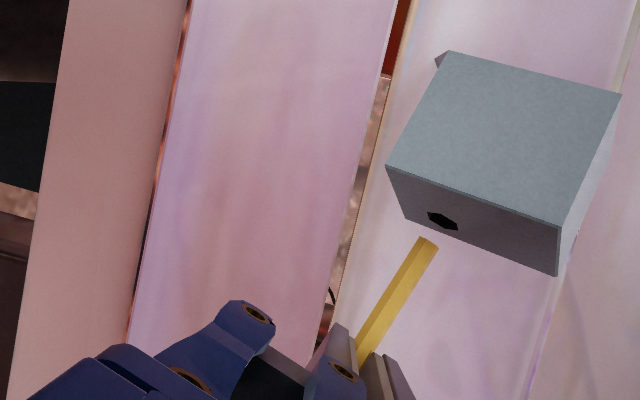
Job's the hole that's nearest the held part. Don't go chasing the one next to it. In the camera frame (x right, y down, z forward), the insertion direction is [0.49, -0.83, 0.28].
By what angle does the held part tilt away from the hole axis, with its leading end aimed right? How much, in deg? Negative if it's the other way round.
5
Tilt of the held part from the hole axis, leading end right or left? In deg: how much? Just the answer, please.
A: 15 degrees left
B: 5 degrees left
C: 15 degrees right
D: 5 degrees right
D
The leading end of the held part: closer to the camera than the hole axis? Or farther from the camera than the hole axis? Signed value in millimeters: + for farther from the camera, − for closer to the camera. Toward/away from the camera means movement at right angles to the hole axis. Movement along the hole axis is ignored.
2.7
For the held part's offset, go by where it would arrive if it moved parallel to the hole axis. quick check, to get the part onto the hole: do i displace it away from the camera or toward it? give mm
toward the camera, 2.7 mm
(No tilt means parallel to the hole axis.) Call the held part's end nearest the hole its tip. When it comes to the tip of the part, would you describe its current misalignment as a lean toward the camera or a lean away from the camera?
Toward
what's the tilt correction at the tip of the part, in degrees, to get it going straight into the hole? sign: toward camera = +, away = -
-11°
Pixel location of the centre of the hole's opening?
(442, 221)
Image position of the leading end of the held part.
(429, 242)
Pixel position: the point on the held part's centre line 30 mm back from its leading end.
(370, 335)
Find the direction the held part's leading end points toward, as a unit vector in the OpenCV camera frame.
[0.54, -0.84, 0.08]
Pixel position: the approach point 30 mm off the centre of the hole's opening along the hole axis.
(392, 318)
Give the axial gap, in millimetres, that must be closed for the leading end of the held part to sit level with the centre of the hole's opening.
6.1 mm
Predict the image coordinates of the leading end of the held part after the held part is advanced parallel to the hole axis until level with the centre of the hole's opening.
(439, 223)
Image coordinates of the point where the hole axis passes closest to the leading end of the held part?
(432, 240)
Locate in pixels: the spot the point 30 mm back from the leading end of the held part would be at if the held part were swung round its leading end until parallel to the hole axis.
(378, 339)
